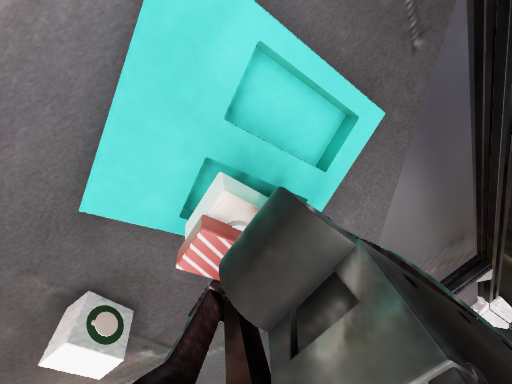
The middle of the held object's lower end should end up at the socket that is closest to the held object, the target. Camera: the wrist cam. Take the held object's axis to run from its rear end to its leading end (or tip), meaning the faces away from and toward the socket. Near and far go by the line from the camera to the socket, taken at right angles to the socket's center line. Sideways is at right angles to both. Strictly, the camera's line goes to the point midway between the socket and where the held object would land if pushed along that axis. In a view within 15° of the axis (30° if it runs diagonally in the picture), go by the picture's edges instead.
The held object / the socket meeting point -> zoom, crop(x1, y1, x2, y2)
crop(100, 80, 350, 330)
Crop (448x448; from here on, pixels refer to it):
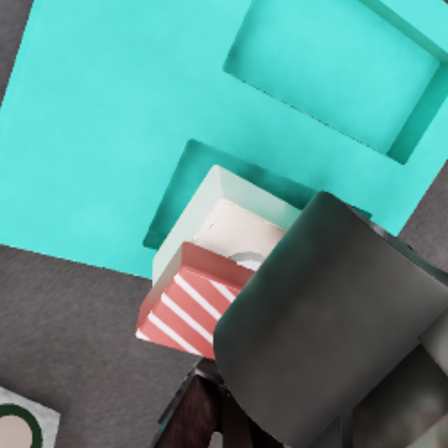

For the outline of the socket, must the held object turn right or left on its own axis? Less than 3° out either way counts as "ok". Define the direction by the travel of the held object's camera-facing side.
Left

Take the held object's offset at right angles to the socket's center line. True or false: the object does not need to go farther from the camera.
True
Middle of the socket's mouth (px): [267, 228]
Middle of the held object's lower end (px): [281, 257]
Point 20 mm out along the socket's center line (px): [286, 261]
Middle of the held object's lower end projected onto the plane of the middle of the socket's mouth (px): [271, 238]
